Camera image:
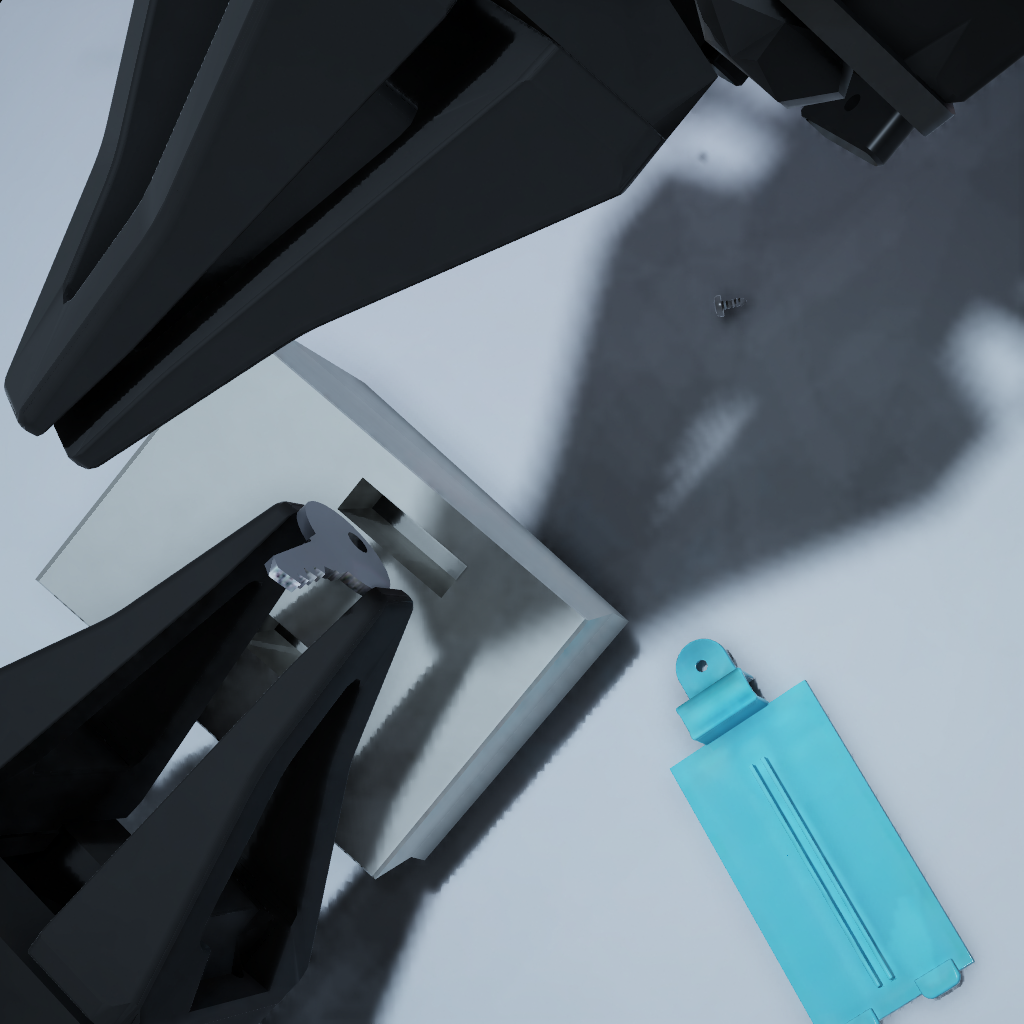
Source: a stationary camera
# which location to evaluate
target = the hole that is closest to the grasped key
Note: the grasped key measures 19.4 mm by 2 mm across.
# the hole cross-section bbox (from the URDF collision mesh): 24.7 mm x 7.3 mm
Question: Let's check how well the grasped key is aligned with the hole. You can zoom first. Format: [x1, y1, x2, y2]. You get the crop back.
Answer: [230, 400, 520, 690]
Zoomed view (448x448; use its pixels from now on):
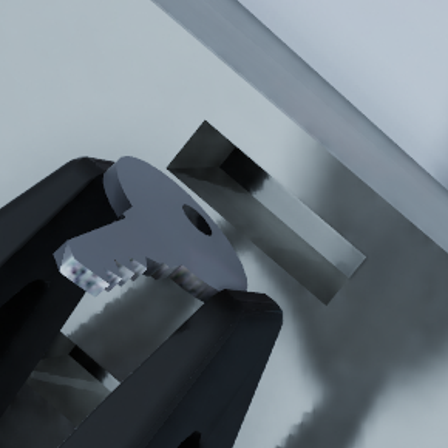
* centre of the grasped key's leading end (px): [202, 222]
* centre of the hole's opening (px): [265, 212]
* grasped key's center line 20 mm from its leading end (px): [143, 242]
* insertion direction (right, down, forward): [0.19, -0.01, 0.98]
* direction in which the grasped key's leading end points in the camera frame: [0.25, -0.09, 0.96]
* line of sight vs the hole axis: 13 degrees
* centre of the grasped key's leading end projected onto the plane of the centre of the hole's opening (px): [267, 217]
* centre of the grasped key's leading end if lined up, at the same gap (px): [200, 217]
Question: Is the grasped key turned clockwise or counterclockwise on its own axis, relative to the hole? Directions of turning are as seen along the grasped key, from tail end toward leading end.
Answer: clockwise
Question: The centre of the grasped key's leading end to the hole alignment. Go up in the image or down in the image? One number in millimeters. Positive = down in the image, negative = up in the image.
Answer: -0.5
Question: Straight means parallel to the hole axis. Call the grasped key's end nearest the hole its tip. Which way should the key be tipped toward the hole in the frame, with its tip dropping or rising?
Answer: dropping
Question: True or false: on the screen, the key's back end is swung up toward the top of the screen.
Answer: False
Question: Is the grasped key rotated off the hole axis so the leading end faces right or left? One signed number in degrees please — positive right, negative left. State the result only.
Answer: 3
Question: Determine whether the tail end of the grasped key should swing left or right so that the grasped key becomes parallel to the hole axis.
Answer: right
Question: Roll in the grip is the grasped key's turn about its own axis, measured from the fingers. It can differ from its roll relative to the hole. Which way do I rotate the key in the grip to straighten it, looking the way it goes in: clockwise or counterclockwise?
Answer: counterclockwise
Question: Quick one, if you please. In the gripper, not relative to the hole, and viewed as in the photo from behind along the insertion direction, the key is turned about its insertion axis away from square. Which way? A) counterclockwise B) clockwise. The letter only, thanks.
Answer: B
